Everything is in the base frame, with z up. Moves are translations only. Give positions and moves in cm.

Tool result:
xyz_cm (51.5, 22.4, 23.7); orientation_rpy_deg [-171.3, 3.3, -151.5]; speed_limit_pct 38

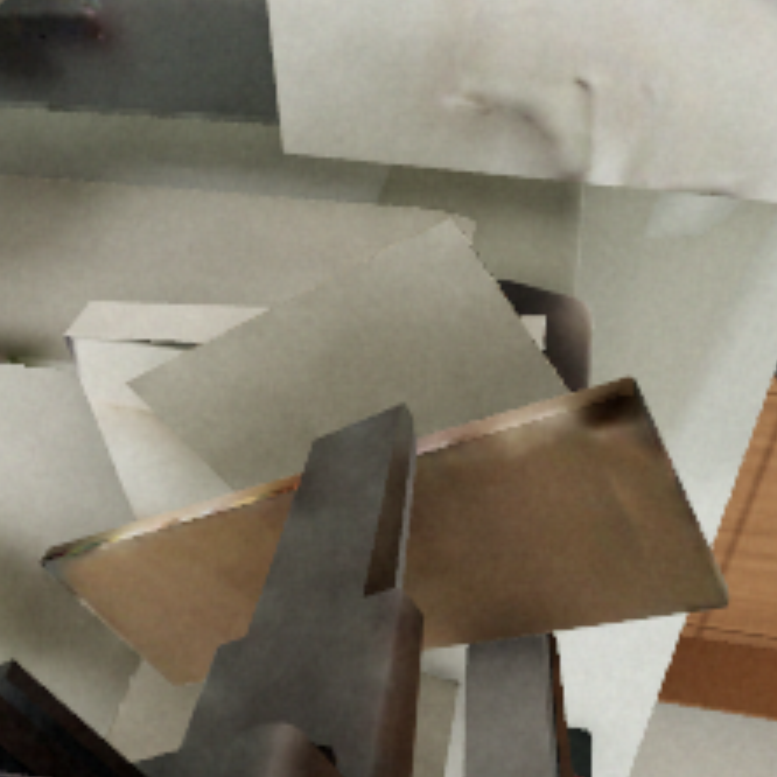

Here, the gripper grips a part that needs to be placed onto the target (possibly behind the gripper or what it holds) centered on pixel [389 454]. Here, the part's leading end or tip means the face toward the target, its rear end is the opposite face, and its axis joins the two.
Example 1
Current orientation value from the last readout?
[-171.3, 3.3, -151.5]

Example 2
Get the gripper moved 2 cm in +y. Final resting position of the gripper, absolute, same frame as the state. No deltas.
(51.5, 24.4, 23.7)
